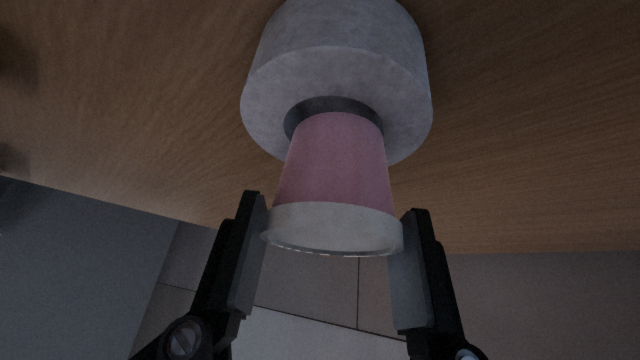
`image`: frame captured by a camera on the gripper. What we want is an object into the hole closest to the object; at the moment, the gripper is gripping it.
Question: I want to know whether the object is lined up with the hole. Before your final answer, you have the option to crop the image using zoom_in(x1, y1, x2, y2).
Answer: zoom_in(230, 50, 440, 260)
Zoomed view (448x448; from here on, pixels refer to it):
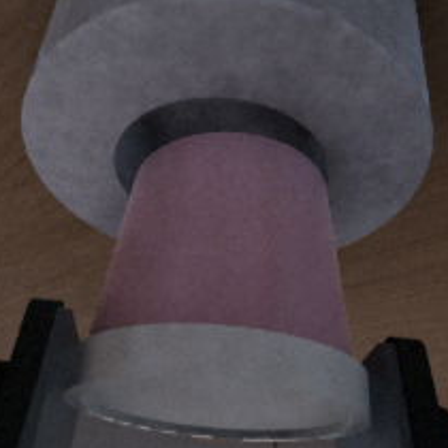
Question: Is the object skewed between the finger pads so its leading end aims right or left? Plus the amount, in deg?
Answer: 0 deg
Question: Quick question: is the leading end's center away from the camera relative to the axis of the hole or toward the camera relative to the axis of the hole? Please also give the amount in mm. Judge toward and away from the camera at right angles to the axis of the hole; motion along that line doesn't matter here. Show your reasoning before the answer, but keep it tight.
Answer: Leading end at [228, 198], hole at [219, 178]
Gap along the axis ≈ 4.8 mm
Pushed straight in, it lands at [230, 181]
Its miss has a component of 2.4 px away from the camera
Scale that way ≈ 2.59 px/mm
Offset = 2.4 / 2.59 = 0.9 mm
Final answer: 0.9 mm away
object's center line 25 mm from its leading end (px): [221, 296]
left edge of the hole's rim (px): [114, 169]
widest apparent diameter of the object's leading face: 192 px
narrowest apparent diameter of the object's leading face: 114 px
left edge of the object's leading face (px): [134, 191]
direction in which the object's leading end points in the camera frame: [0.09, -0.90, 0.44]
